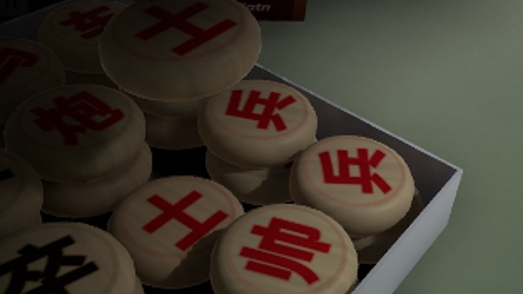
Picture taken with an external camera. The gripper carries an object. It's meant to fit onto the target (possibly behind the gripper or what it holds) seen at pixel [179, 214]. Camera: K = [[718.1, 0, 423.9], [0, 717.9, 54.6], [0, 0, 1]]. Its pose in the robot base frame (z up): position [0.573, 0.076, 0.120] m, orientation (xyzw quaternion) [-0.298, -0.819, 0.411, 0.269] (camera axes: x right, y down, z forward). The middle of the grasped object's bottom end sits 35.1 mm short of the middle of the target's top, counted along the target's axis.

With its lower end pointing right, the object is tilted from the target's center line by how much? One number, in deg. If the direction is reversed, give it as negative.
7
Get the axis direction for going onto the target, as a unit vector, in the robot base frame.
[0.00, 0.00, -1.00]
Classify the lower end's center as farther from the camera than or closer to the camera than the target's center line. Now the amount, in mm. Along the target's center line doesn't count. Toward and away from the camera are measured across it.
farther, 2.6 mm
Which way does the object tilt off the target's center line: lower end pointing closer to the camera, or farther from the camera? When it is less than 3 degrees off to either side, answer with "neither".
neither
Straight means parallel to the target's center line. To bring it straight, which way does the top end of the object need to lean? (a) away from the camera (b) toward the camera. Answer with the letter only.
a
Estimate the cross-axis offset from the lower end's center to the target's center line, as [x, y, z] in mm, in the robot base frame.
[1.6, 2.0, 0.0]
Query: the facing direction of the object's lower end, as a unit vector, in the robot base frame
[-0.13, 0.04, -0.99]
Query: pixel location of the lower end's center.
(185, 61)
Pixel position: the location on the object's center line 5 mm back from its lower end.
(181, 38)
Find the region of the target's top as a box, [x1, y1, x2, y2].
[111, 172, 242, 263]
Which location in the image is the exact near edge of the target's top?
(177, 263)
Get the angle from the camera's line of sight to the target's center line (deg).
45 degrees
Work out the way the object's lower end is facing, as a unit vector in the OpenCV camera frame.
[-0.08, 0.81, 0.58]
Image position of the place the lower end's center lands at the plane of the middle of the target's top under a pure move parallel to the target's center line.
(181, 205)
